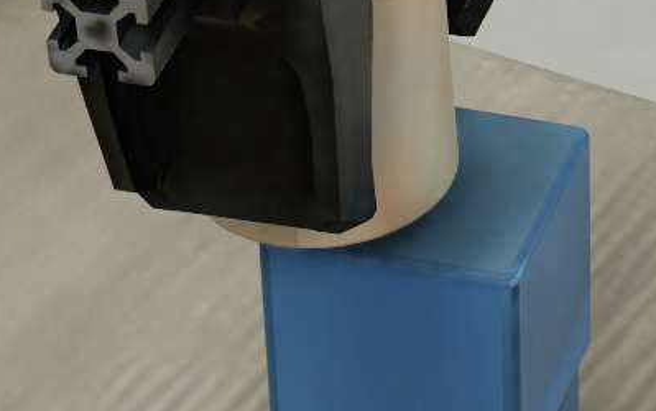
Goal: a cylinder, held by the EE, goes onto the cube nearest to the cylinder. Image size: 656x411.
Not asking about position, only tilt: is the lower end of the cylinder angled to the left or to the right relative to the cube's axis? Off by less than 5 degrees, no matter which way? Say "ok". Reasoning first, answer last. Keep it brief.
Lower end at (323, 169)
10 mm back along its center line: (315, 91)
If it were straight, that would be at (319, 91)
The difference has a component of 4.0 px to the left
At about 9.57 px/mm, that's 4.0 / 9.57 = 0.4 mm
Its rear end leans asin(0.4 / 10) = 2° that way, so its lower end points to the right
So: ok

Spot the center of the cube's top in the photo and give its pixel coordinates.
(426, 179)

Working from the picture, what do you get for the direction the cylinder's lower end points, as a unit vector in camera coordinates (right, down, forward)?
[0.05, 0.76, 0.64]

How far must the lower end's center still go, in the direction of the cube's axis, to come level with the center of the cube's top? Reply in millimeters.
1.8 mm

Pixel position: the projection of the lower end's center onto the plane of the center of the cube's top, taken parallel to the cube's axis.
(324, 182)

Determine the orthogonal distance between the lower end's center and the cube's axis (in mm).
10.9 mm
